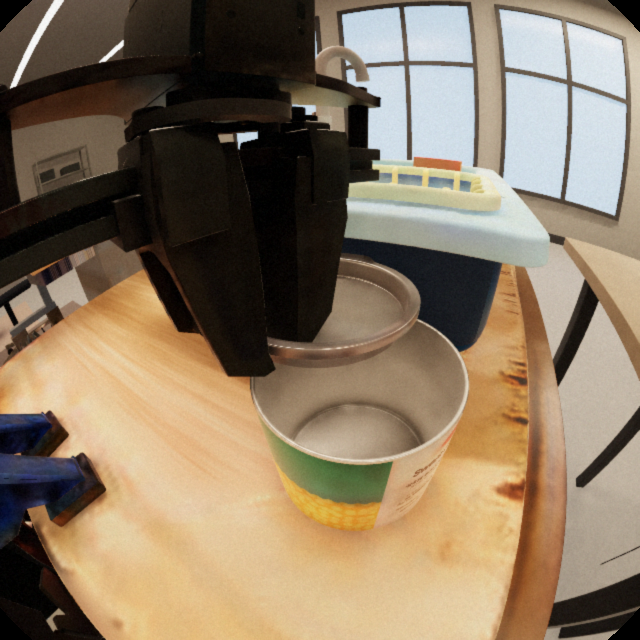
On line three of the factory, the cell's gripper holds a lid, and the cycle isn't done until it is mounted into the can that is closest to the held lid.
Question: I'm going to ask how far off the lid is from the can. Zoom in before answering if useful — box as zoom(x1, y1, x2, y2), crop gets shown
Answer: zoom(160, 210, 550, 600)
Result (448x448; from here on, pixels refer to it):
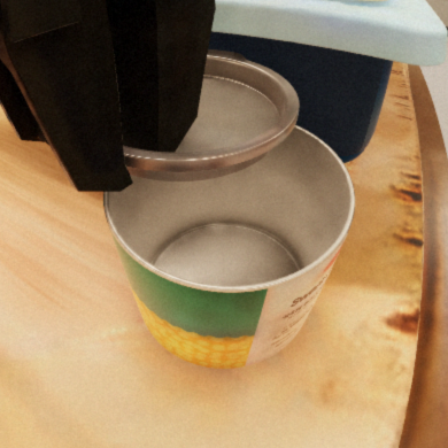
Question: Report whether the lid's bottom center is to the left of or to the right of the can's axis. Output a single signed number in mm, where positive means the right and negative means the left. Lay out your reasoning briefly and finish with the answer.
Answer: Bottom at (183, 118), can at (230, 177)
Gap along the axis ≈ 3.4 mm
Pushed straight in, it lands at (184, 128)
Its miss has a component of 43.8 px to the left
Scale that way ≈ 3.85 px/mm
Offset = 43.8 / 3.85 = 11.4 mm
So: -11.4
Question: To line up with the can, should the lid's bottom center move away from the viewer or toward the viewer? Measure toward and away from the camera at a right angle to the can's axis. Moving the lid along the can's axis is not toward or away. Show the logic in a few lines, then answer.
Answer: Bottom at (183, 118), can at (230, 177)
Gap along the axis ≈ 3.4 mm
Pushed straight in, it lands at (184, 128)
Its miss has a component of 50.3 px away from the viewer
Scale that way ≈ 2.37 px/mm
Offset = 50.3 / 2.37 = 21.2 mm
So: Toward
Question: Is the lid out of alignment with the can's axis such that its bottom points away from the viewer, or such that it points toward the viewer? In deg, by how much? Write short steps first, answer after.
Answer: If it were straight, the lid would be seen about 58° from end-on
It's seen about 60° from end-on
Its tail end leans 60 - 58 = 2° away from the viewer, so its bottom points toward the viewer
So: 2° toward
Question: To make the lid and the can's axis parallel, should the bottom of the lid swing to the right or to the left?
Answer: Right
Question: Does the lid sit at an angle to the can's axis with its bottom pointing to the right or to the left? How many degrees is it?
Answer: 2° left
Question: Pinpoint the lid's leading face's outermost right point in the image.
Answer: (279, 118)
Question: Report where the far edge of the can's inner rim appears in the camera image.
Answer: (222, 113)
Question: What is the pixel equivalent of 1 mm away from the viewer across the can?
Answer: 2.9
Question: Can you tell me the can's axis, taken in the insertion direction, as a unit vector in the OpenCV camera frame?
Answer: [0.06, 0.83, 0.55]
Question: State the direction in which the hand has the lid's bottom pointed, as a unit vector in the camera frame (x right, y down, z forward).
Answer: [0.02, 0.85, 0.52]
